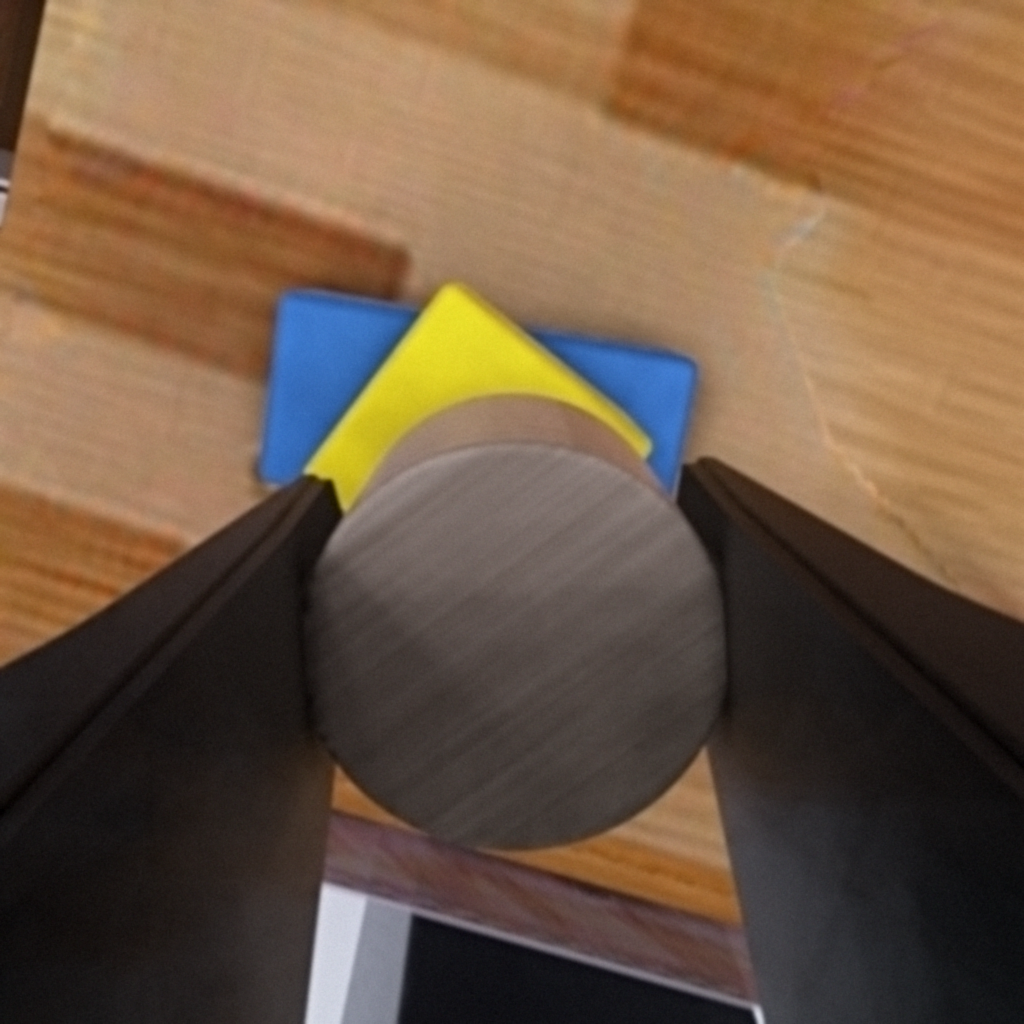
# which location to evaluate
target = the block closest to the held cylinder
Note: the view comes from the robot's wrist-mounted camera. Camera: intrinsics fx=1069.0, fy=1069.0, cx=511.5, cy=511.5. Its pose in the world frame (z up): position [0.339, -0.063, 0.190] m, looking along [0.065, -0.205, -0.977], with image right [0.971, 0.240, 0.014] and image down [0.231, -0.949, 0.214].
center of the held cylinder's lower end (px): (512, 550)
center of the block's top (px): (477, 462)
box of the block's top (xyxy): [296, 278, 658, 633]
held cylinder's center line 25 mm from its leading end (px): (514, 638)
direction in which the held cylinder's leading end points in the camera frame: [-0.01, -0.22, 0.97]
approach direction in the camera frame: [-0.01, -0.21, 0.98]

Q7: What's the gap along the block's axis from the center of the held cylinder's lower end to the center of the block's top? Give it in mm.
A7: Can't tell exactly from nearly end-on: probably 21 to 35 mm. A look from the side would help.
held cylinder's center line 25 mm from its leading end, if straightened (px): (516, 634)
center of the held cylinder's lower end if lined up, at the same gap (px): (471, 517)
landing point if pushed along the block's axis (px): (508, 487)

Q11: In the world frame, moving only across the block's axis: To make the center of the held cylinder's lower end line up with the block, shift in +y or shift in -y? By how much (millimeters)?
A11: +y, 2.2 mm

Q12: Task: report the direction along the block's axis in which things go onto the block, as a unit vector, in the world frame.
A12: [0.00, 0.00, -1.00]

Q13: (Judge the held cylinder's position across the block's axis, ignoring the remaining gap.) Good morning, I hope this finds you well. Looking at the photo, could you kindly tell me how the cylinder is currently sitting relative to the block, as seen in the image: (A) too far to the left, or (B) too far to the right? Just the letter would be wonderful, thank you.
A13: B

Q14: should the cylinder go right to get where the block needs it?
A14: no

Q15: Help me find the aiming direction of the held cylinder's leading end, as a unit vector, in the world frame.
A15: [0.00, 0.01, -1.00]

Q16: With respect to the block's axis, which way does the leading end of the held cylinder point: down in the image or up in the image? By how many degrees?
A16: up, 0.6 deg

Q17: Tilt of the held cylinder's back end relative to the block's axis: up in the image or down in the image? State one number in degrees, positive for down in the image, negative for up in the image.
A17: 0.6

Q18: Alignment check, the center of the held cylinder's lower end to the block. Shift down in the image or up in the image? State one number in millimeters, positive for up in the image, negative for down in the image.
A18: 3.3
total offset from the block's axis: 5.1 mm
